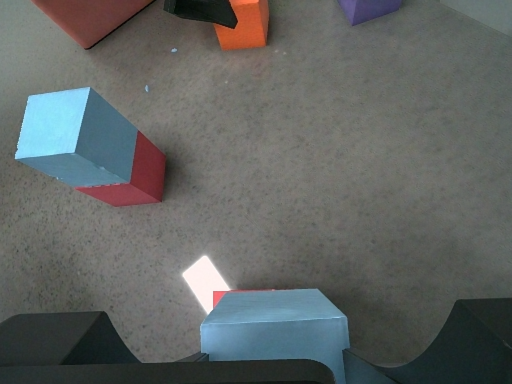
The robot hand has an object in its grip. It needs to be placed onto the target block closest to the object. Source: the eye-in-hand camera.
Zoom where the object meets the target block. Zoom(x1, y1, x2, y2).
zoom(160, 134, 410, 384)
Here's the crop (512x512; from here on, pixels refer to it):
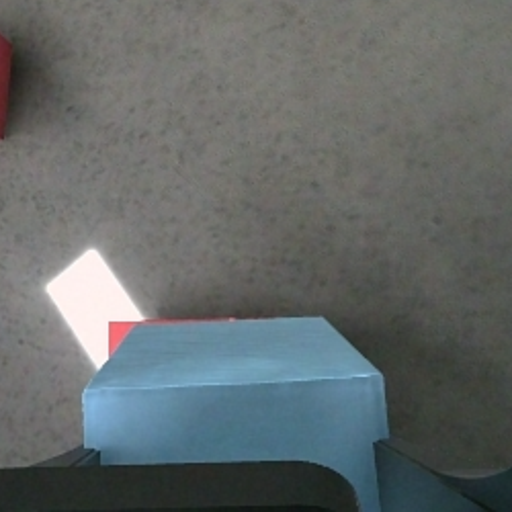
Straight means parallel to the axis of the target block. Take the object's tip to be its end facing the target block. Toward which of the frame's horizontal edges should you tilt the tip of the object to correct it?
Toward the bottom edge
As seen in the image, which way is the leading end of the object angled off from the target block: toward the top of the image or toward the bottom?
top
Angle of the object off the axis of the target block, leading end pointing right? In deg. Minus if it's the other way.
-9
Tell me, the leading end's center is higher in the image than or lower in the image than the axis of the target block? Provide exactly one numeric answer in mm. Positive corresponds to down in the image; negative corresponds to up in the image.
0
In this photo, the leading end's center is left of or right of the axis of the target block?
right
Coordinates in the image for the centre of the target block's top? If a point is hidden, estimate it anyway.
x=189, y=413
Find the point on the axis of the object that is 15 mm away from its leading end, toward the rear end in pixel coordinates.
x=233, y=441
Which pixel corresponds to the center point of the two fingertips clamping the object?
x=229, y=437
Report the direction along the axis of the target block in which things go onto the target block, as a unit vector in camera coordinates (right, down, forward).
[0.18, 0.33, 0.93]
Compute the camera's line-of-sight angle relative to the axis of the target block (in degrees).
14 degrees
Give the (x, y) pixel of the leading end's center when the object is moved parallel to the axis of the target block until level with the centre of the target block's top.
x=236, y=413
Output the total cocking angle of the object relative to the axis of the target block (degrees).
14 degrees
